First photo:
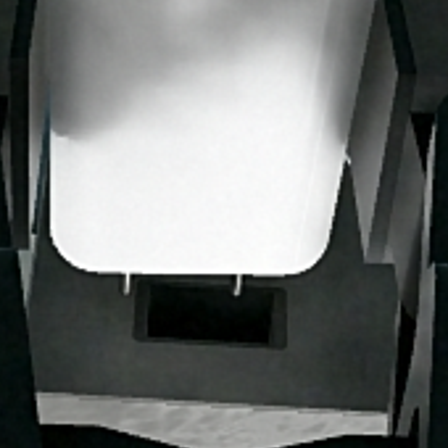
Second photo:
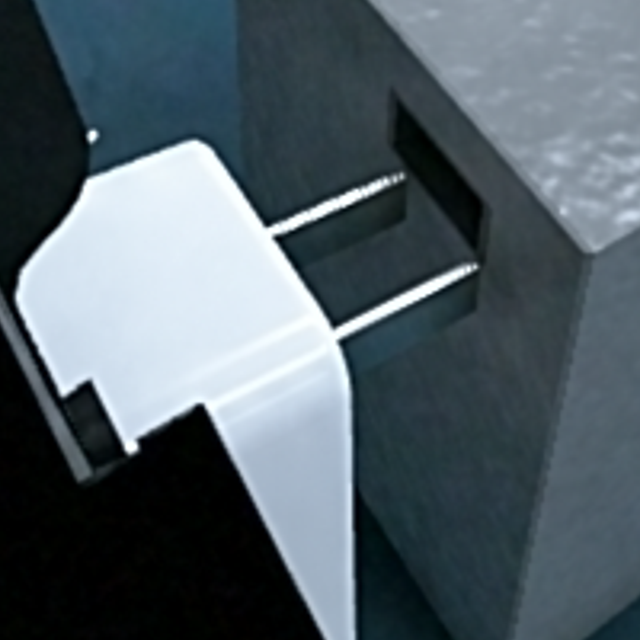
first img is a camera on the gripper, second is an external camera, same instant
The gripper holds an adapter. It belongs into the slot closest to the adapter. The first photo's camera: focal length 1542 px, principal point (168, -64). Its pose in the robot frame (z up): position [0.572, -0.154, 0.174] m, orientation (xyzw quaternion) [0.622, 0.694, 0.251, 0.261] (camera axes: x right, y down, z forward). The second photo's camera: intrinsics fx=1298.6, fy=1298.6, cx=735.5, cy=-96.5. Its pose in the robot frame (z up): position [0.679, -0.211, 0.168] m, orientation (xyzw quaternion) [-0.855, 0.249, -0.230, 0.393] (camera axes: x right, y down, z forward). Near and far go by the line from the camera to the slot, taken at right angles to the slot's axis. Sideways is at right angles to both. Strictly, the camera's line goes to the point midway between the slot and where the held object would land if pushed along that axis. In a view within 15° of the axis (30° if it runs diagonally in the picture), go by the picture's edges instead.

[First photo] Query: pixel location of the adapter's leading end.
(180, 274)
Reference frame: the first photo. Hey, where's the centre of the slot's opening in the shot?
(210, 314)
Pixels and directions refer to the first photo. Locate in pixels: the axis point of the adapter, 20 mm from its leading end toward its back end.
(190, 164)
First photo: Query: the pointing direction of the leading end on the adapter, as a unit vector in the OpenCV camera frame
[-0.05, 0.74, 0.67]
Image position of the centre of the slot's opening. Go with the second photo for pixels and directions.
(436, 174)
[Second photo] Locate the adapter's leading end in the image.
(439, 237)
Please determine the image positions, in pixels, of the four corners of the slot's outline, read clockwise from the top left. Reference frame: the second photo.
(396, 96), (483, 203), (477, 253), (393, 147)
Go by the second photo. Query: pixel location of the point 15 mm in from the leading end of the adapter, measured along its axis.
(284, 312)
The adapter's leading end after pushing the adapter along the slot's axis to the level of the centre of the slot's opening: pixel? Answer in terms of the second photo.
(454, 230)
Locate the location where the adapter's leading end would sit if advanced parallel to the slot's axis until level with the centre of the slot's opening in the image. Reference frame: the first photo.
(179, 282)
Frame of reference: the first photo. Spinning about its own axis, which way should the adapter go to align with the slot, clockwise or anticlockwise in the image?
It should go clockwise.
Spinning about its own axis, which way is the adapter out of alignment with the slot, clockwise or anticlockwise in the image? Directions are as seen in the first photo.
It's out anticlockwise.
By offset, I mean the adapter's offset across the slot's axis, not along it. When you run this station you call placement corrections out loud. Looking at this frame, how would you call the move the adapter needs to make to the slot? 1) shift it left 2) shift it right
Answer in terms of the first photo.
2
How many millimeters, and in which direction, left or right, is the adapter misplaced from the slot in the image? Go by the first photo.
3.8 mm, left
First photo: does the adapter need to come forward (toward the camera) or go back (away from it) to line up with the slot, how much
forward, 4.0 mm
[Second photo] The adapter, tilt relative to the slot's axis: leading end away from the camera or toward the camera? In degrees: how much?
1° toward
